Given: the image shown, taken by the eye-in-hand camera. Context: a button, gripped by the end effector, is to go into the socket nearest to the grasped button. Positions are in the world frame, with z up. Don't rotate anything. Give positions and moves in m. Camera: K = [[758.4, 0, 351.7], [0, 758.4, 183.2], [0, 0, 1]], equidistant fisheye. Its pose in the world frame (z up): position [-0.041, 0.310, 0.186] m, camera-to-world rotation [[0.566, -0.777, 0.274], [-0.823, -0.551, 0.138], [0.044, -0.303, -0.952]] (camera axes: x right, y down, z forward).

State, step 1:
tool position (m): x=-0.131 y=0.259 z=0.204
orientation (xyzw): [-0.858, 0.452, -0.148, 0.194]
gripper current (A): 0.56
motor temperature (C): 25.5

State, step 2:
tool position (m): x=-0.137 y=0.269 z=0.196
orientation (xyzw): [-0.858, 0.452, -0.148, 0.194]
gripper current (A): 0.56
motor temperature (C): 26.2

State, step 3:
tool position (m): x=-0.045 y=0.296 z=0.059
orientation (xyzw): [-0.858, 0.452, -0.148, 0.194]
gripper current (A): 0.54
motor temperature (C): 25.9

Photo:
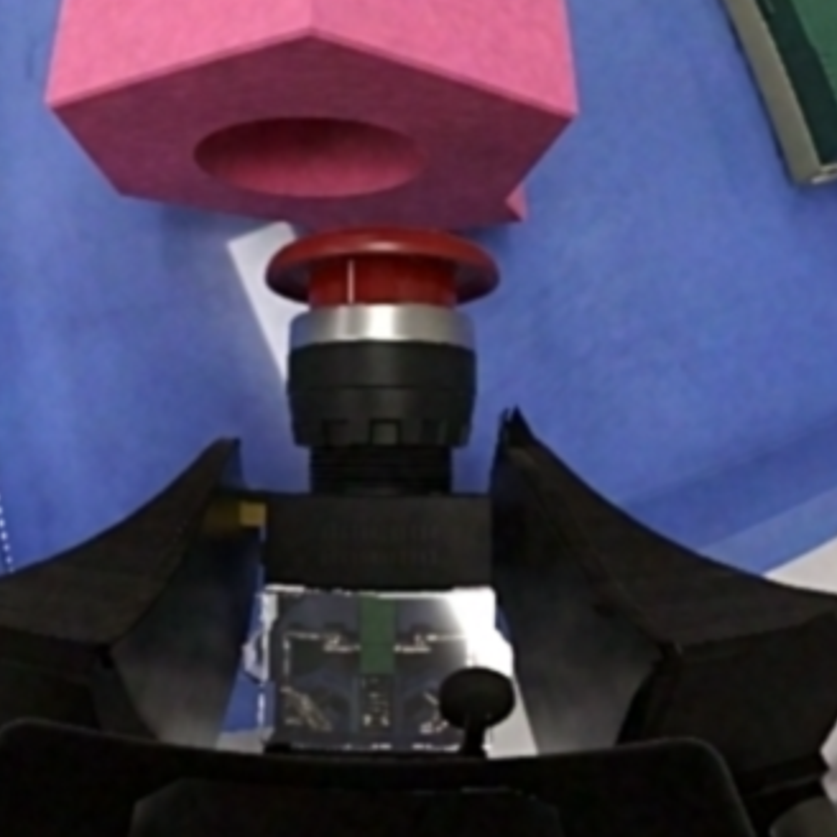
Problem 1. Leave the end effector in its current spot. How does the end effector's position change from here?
x=0.000 y=0.000 z=0.000
